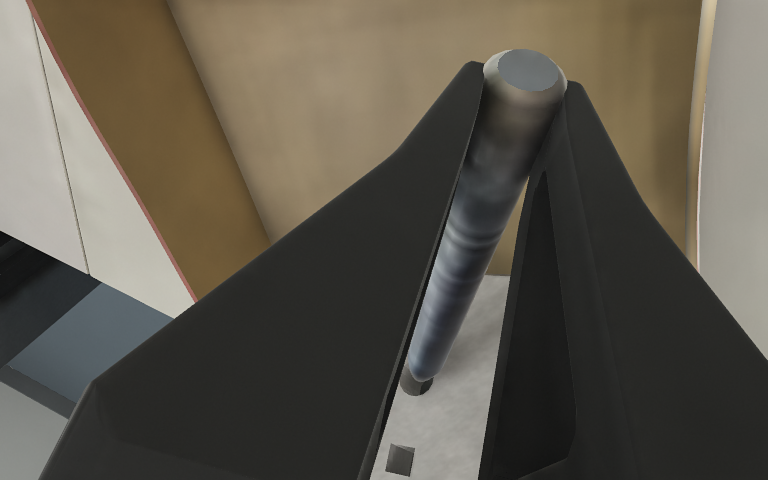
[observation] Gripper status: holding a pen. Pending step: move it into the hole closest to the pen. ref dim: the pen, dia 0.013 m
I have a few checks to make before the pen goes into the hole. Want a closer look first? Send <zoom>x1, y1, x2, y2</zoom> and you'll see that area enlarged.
<zoom>310, 290, 490, 470</zoom>
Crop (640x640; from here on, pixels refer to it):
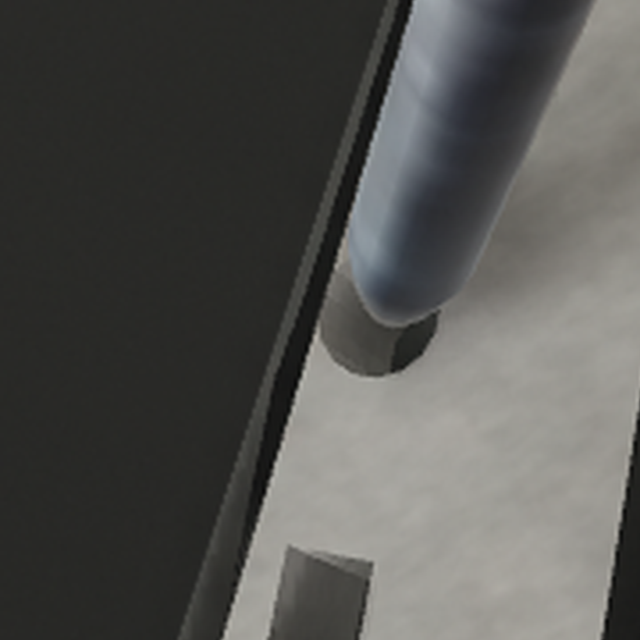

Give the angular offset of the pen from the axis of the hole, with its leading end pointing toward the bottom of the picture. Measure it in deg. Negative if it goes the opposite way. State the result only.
1.0

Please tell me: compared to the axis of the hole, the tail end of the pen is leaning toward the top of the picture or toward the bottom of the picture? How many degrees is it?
1.0 degrees up

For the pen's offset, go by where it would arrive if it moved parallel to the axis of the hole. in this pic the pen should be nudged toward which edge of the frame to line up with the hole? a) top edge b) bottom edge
b

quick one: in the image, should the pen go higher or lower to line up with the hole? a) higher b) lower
b

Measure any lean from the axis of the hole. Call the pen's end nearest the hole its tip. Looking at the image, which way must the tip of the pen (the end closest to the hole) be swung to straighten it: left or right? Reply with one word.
right

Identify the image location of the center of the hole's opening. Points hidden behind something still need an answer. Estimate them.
[377, 311]

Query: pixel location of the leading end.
[393, 297]

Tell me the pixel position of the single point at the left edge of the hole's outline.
[316, 318]

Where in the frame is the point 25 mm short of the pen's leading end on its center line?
[422, 216]

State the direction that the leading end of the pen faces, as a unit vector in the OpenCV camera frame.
[-0.05, 0.52, 0.86]

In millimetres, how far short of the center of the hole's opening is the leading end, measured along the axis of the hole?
2 mm

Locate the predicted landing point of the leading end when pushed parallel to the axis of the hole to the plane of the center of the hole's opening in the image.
[399, 302]
